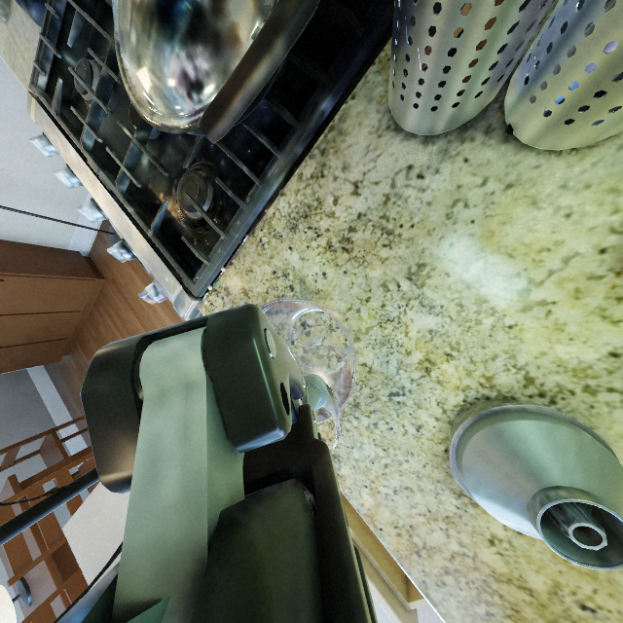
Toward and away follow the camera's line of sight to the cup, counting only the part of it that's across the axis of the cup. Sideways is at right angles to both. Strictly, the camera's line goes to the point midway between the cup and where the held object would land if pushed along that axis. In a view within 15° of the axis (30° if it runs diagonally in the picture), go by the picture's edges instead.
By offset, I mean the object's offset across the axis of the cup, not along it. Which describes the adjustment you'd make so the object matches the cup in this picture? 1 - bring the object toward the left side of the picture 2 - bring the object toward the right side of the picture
1
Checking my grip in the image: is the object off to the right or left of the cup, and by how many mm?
Right, 33 mm
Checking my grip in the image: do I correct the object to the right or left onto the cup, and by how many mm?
Left, 33 mm
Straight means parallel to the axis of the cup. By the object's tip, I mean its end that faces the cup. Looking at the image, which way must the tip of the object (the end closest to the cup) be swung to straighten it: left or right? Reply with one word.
right
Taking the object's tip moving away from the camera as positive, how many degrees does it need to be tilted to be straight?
-7°
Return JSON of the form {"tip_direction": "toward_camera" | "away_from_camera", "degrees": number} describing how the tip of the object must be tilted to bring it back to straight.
{"tip_direction": "toward_camera", "degrees": 7}
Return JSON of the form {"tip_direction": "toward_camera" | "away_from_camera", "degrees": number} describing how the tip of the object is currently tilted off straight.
{"tip_direction": "away_from_camera", "degrees": 7}
